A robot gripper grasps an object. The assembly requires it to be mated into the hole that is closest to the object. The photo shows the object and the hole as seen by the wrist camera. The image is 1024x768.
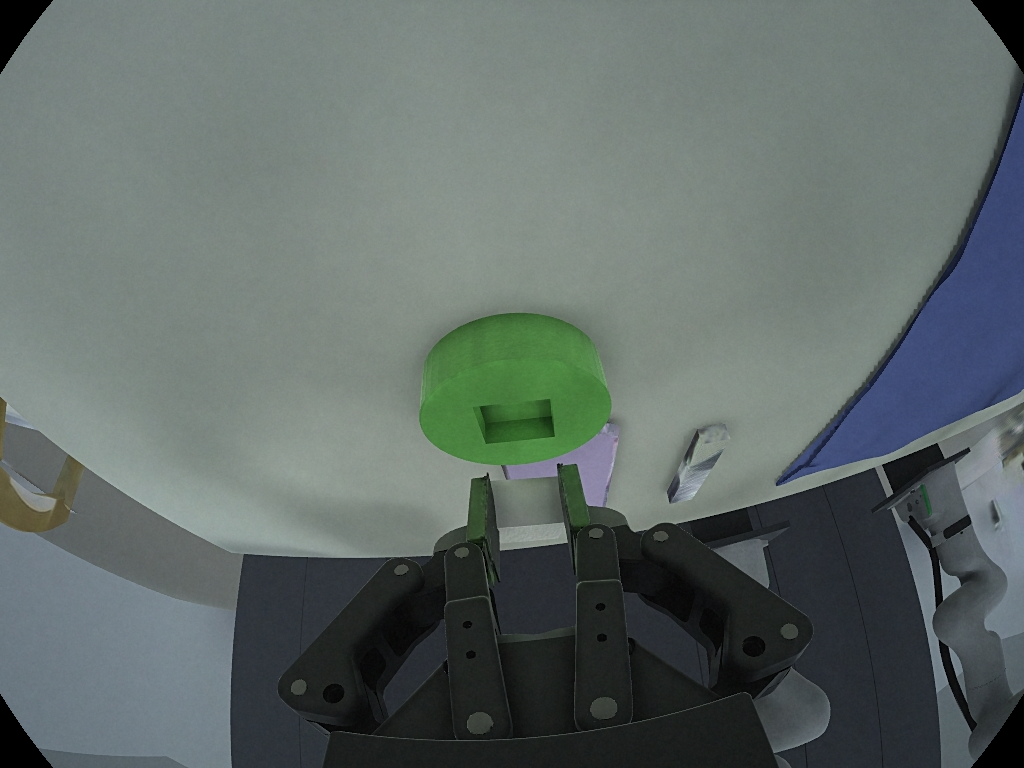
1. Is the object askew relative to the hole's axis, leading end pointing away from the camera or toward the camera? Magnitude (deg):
toward, 3 deg
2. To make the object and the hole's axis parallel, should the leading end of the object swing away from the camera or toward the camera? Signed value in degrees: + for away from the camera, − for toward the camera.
3
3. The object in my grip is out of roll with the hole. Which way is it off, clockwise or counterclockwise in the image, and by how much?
Clockwise, by 8°.
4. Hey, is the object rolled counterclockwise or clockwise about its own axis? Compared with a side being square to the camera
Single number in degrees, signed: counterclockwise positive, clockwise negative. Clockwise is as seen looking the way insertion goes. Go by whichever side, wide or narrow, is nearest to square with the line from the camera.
-7
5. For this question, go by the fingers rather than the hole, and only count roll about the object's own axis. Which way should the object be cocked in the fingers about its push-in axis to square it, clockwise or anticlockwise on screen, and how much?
anticlockwise, 10°
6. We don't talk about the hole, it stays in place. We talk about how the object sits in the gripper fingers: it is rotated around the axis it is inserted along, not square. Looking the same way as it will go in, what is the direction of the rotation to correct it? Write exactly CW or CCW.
CCW
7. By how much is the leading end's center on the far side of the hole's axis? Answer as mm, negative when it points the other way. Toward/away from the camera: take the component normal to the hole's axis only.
9.3
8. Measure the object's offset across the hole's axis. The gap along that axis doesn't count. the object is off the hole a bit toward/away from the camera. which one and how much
away, 9.3 mm
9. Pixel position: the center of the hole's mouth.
(516, 423)
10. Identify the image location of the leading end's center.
(522, 490)
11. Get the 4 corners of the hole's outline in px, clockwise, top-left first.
(472, 406), (554, 398), (554, 436), (483, 444)
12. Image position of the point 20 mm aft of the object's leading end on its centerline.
(527, 533)
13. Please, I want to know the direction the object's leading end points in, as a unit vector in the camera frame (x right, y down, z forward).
[-0.10, -0.82, 0.57]
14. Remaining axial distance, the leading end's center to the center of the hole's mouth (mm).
29.5 mm
